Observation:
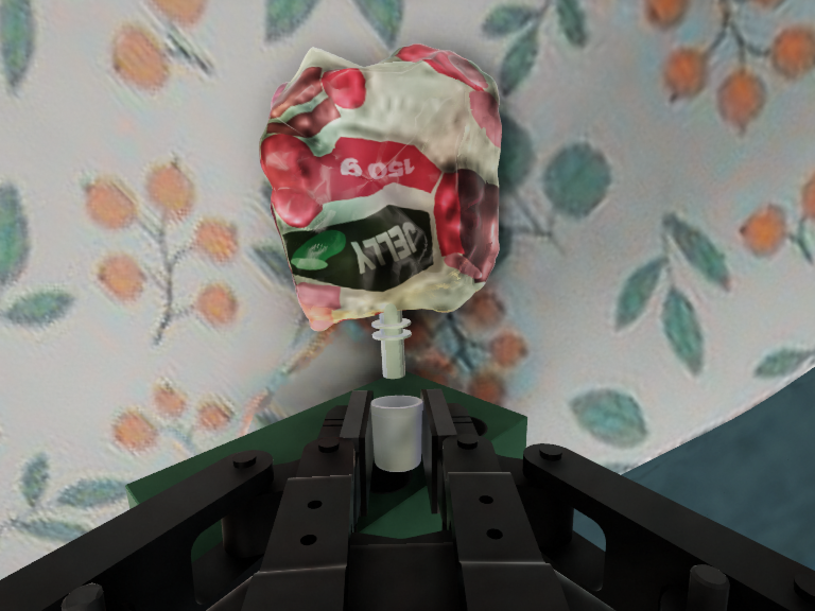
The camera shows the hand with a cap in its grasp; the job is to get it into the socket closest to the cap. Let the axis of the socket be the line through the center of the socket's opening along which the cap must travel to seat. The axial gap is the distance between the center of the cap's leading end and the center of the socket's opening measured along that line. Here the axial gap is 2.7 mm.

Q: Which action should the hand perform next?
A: Swing the cap's rear end 12.7° closer to the camera, pivoting on its leading end. Shift the cap 4.3 mm left and 1.6 mm closer to the camera. Then guide it straight in.
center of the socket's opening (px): (384, 475)
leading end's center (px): (398, 464)
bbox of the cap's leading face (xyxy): [374, 456, 421, 474]
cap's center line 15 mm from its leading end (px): (396, 417)
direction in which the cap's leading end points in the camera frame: [0.02, 1.00, 0.04]
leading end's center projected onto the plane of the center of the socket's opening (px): (398, 472)
